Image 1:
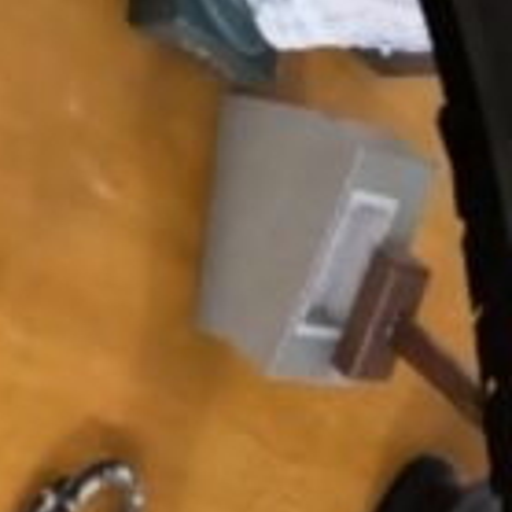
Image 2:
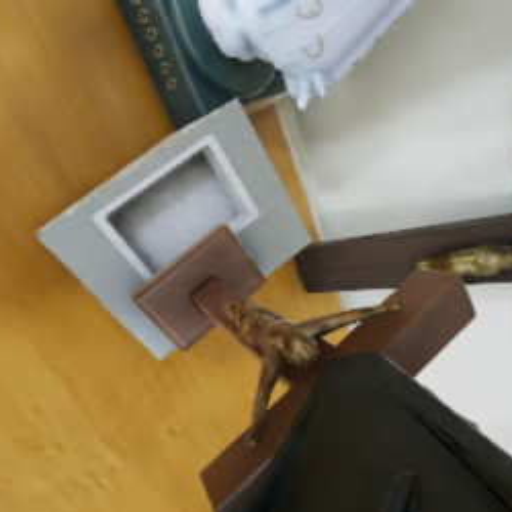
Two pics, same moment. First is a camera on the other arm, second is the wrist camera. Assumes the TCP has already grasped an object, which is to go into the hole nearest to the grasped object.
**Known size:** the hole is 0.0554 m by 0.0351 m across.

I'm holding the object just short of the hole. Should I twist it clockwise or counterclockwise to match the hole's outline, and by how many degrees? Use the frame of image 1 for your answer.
Clockwise, 1.8 degrees.
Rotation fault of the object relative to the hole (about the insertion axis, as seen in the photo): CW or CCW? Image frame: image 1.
CCW
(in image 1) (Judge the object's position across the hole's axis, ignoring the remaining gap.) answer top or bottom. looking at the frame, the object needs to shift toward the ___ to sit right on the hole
top
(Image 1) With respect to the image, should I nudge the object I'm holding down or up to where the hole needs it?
up
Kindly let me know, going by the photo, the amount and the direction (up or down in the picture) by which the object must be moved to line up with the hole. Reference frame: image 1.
Up, 7 mm
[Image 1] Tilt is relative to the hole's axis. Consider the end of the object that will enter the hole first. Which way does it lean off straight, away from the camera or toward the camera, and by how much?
Away from the camera, 3.9°
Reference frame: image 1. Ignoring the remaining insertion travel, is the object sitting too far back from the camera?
Yes.
